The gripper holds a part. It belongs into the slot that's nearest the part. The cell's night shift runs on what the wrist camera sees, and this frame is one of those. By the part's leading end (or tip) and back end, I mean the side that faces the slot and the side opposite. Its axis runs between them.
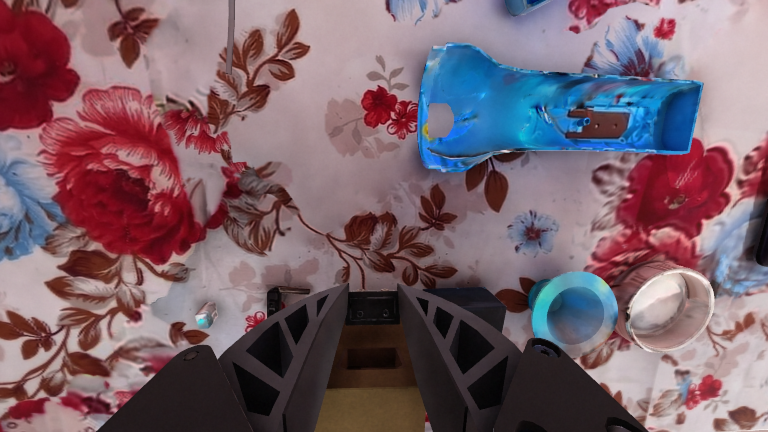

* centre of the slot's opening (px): (371, 357)
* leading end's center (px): (372, 322)
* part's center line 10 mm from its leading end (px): (372, 301)
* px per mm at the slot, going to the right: 2.2
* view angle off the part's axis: 72.2°
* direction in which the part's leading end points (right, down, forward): [0.01, 0.99, -0.11]
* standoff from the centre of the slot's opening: 10 mm
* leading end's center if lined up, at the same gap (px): (371, 337)
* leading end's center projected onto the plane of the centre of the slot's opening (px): (372, 340)

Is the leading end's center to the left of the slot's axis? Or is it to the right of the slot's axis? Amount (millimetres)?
1 mm right

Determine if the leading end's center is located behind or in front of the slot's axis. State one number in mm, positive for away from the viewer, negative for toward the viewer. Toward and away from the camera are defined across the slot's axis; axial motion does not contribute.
11

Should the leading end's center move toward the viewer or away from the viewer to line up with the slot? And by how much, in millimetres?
11 mm toward

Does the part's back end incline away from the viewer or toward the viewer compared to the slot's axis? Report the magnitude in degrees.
16.8° away
